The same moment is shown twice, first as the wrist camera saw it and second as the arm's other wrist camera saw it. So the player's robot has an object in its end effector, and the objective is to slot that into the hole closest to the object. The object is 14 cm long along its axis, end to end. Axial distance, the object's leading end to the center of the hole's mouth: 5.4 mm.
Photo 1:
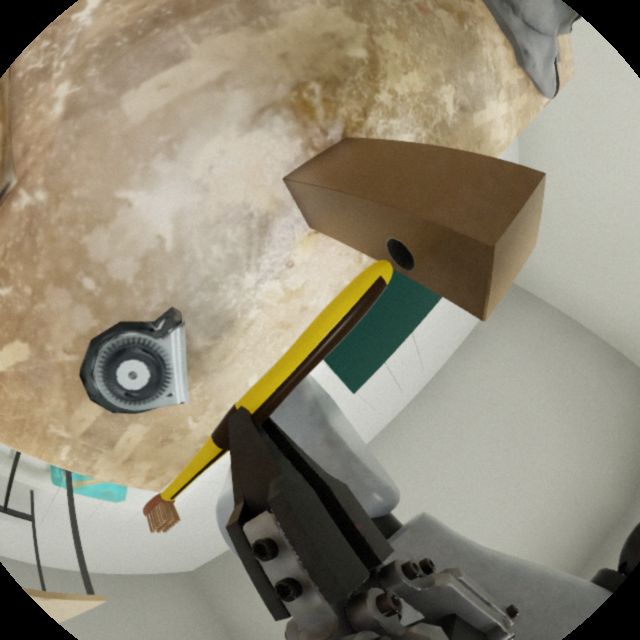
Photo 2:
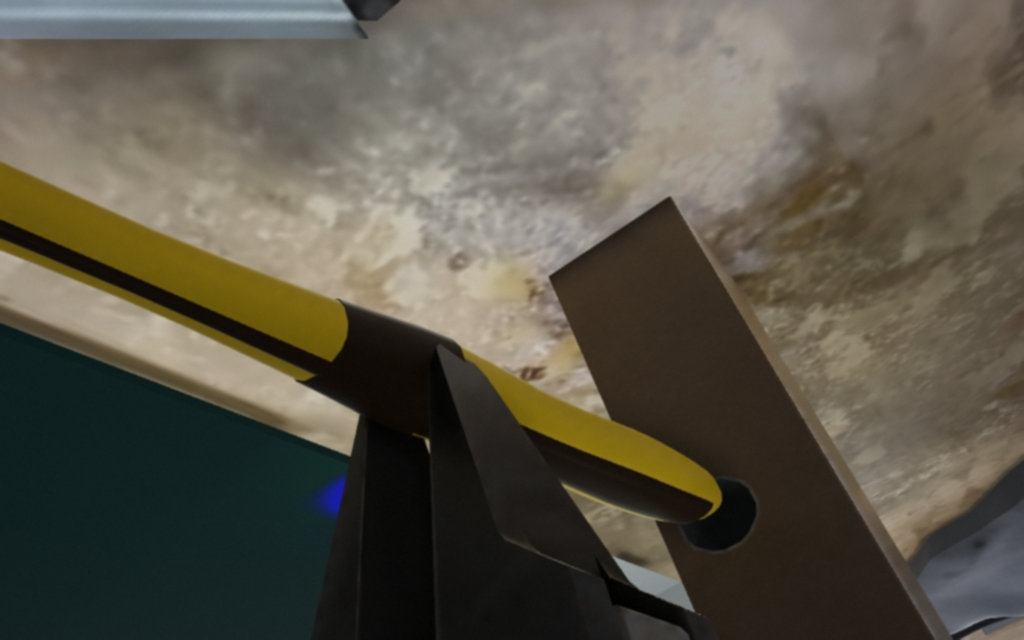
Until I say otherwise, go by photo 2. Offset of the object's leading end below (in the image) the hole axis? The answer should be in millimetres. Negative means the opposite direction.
-0.2
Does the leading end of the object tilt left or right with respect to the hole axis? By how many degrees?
7° right
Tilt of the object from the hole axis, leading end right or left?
right
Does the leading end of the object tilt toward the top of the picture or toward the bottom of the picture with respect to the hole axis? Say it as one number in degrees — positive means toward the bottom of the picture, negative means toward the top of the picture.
-1
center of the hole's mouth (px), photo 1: (400,254)
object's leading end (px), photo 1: (389,264)
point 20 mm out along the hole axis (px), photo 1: (357,295)
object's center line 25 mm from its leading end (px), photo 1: (335,322)
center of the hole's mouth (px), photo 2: (717,514)
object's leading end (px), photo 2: (708,504)
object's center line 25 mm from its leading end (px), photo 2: (624,469)
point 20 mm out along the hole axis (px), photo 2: (671,482)
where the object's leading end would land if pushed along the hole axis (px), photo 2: (719,512)
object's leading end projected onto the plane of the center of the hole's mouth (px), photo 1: (400,254)
